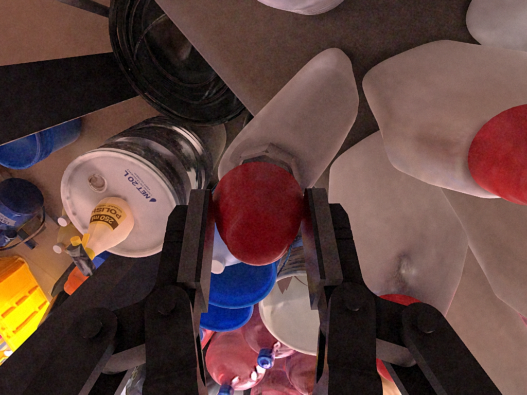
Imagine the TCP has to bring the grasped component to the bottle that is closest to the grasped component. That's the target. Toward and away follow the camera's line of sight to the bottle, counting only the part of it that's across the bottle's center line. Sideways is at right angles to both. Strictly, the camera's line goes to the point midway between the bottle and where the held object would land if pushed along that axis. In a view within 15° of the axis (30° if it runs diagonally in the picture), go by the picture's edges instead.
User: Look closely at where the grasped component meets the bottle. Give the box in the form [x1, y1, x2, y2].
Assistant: [180, 110, 350, 280]
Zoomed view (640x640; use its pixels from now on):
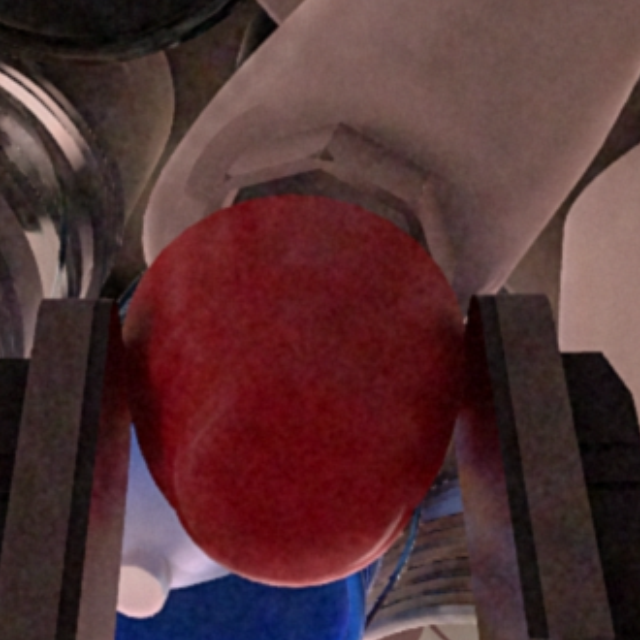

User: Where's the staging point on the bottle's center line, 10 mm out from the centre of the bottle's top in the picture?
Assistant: (288, 323)

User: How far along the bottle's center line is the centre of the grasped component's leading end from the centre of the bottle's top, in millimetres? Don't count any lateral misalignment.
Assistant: 8.2 mm

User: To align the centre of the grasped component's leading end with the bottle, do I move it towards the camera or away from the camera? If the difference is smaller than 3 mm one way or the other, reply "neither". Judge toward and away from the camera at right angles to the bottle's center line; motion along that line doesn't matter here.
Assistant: towards

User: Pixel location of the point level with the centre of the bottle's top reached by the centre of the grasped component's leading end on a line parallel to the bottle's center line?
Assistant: (310, 324)

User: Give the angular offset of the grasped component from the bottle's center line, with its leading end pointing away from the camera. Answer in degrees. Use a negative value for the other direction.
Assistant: 9

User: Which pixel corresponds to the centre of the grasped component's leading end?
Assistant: (294, 359)

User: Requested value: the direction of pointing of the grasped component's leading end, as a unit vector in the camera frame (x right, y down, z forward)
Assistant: [-0.01, -0.36, 0.93]

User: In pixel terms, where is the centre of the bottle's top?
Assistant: (308, 283)
